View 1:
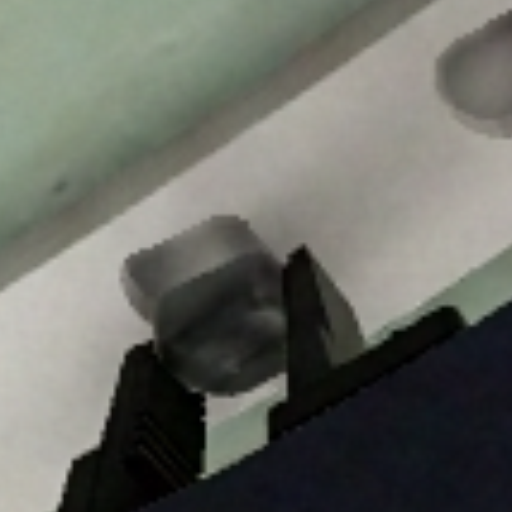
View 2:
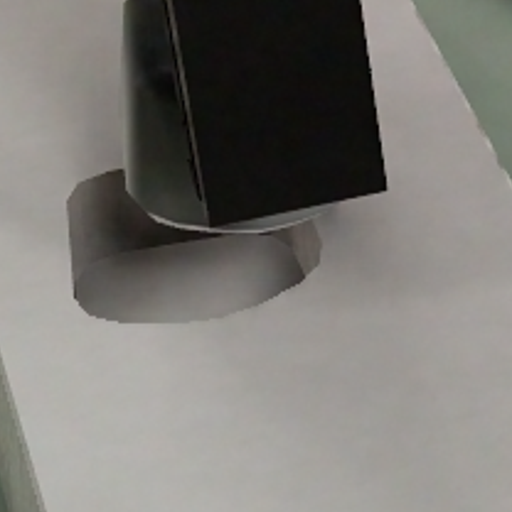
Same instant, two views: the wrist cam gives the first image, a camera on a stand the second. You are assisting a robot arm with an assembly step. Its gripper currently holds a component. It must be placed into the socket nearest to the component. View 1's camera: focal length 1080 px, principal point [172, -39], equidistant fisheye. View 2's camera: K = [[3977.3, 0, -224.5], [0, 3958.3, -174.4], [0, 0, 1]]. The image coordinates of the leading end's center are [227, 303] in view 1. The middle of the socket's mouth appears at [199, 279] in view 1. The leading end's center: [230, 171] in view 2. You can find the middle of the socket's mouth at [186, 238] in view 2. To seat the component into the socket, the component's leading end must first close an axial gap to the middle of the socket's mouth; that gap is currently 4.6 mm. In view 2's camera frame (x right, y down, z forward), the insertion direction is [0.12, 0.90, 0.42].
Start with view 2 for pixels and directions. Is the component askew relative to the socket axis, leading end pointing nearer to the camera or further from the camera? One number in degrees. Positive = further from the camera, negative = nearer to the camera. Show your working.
If it were straight, the component would be seen about 60° from end-on
It's seen about 62° from end-on
Its rear end leans 62 - 60 = 2° further from the camera, so its leading end points nearer to the camera
Final answer: -2
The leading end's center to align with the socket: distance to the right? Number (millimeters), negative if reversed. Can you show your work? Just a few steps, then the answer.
Leading end at [230, 171], socket at [186, 238]
Gap along the axis ≈ 4.6 mm
Pushed straight in, it lands at [234, 214]
Its miss has a component of 49.7 px to the right
Scale that way ≈ 11.04 px/mm
Offset = 49.7 / 11.04 = 4.5 mm
Final answer: -4.5
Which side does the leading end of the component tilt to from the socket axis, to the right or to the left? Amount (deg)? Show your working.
Leading end at [230, 171]
10 mm back along its center line: [237, 73]
If it were straight, that would be at [221, 75]
The difference has a component of 15.7 px to the right
At about 11.2 px/mm, that's 15.7 / 11.2 = 1.4 mm
Its rear end leans asin(1.4 / 10) = 8° that way, so its leading end points to the left
Final answer: Left, 8°
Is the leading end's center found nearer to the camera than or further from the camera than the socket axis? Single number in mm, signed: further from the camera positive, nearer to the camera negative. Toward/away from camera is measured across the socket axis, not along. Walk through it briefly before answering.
View 2: leading end at [230, 171], socket at [186, 238]
View 1: leading end at [227, 303], socket at [199, 279]
Let g be the gap along the axis, d the offset away from view 2's camera, and s the offset to the right in view 2
s ≈ 4.5 mm
In view 2 it looks 5.7 mm out along the axis: 0.86 g + 0.52 d = 5.7
In view 1 it looks 5.1 mm across the axis (right is positive): 0.89 d + 0.46 s = 5.1
Solving: g = 4.6 mm, d = 3.4 mm
Final answer: 3.4
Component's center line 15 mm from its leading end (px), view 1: [237, 356]
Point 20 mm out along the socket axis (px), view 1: [199, 338]
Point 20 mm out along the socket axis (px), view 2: [168, 45]
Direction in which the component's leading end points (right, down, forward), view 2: [-0.02, 0.92, 0.40]
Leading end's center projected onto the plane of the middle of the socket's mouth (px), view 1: [227, 290]
